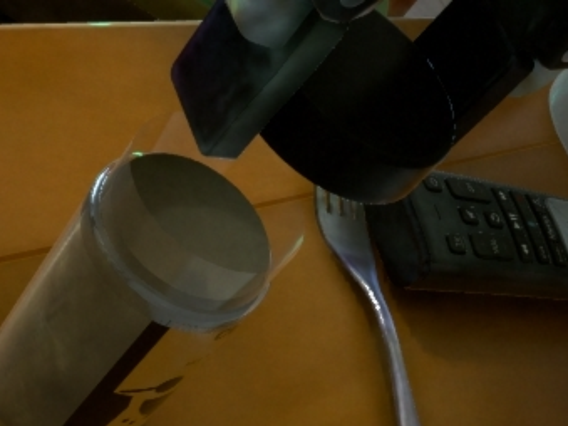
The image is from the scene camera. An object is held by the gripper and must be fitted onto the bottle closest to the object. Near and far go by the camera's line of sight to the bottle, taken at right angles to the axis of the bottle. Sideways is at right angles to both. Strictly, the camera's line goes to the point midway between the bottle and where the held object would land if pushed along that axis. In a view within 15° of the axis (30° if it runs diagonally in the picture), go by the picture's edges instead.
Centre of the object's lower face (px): (329, 111)
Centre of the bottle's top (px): (193, 224)
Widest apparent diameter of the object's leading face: 230 px
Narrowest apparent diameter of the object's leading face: 125 px
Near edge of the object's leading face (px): (286, 165)
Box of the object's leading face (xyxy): [230, 24, 419, 205]
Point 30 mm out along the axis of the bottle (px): (267, 131)
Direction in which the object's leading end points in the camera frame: [-0.54, 0.50, 0.68]
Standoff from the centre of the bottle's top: 32.0 mm
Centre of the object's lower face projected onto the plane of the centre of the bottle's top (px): (248, 206)
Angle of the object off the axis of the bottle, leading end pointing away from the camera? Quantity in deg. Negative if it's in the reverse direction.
0.3
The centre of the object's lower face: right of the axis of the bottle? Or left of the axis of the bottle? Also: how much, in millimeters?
6.6 mm right
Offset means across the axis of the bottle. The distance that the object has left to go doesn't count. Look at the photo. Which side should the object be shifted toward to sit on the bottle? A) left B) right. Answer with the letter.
A
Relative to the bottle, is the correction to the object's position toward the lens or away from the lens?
Toward the lens
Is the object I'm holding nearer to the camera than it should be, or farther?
It's farther than it should be.
